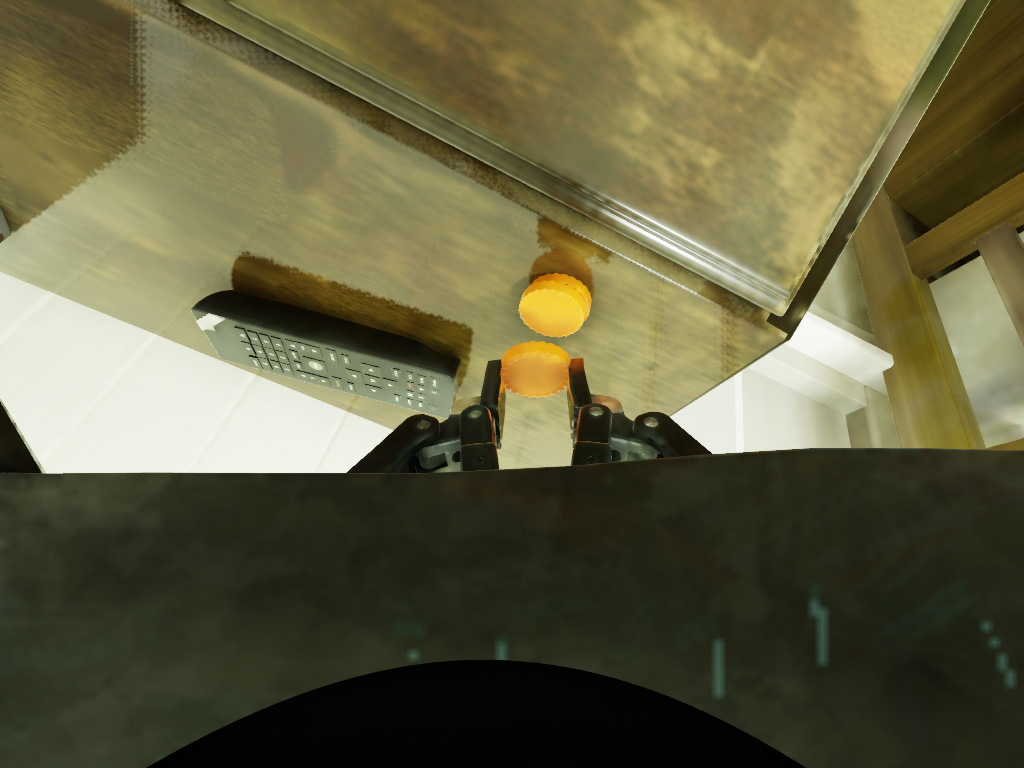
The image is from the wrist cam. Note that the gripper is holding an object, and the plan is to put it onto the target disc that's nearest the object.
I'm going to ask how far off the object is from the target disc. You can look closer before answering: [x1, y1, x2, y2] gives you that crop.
[480, 270, 640, 430]
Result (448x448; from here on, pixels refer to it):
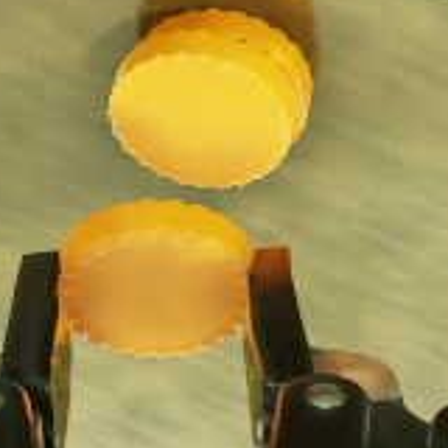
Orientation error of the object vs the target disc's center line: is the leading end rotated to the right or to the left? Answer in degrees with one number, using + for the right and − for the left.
-12
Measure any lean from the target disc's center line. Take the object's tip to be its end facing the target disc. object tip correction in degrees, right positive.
12
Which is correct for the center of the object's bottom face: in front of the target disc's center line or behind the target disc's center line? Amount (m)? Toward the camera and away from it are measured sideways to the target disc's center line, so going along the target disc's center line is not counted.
0.0010 m behind
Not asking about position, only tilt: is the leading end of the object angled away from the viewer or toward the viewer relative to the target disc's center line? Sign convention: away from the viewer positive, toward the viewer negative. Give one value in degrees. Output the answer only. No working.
4
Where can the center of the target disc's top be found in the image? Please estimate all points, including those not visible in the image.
(198, 126)
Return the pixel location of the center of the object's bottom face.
(156, 265)
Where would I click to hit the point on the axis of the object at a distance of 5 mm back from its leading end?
(156, 290)
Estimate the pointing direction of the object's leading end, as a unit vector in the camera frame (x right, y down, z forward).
[0.03, -0.79, 0.61]
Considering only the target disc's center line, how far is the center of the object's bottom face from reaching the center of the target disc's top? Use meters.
0.0306 m
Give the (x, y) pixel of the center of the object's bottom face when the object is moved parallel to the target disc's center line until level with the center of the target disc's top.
(194, 129)
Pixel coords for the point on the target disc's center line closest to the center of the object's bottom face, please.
(160, 262)
